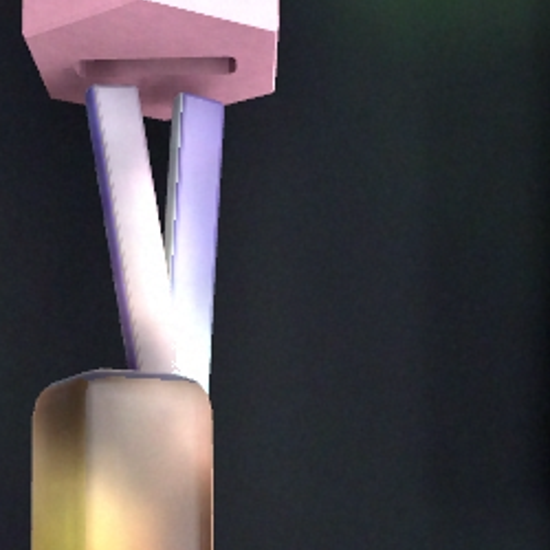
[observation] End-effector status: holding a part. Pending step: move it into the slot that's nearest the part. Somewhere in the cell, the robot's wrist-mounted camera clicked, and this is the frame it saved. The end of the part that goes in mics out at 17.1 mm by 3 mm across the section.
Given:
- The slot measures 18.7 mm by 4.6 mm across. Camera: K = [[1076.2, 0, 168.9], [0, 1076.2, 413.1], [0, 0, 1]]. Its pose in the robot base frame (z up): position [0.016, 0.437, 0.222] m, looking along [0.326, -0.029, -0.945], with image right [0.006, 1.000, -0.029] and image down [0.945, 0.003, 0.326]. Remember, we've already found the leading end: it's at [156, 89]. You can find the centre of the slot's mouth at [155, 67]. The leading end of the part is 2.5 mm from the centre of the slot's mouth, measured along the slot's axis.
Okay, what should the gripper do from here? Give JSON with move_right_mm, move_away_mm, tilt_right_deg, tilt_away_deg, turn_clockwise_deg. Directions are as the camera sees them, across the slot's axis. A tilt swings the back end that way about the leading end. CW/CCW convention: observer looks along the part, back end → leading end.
{"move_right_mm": -0.1, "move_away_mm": -0.4, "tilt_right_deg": 0, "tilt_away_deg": -1, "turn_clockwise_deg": -30}
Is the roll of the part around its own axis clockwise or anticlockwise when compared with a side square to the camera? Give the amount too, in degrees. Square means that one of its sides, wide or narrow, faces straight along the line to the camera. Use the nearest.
Clockwise, 26°
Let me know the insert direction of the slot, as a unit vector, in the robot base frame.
[-0.90, 0.00, -0.44]
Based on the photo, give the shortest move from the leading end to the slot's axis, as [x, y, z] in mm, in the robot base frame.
[-0.2, -0.1, 0.4]
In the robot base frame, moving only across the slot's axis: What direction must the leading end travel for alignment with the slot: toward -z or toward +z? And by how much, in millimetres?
+z, 0.4 mm
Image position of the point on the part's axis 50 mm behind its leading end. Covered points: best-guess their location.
[155, 523]
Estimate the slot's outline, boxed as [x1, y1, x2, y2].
[71, 56, 236, 77]
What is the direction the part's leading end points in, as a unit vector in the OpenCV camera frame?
[0.00, -0.99, 0.11]
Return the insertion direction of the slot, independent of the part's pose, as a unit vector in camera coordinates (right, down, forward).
[0.01, -0.99, 0.12]
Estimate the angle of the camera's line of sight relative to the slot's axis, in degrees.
65°
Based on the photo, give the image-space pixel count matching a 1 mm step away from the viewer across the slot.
3.8
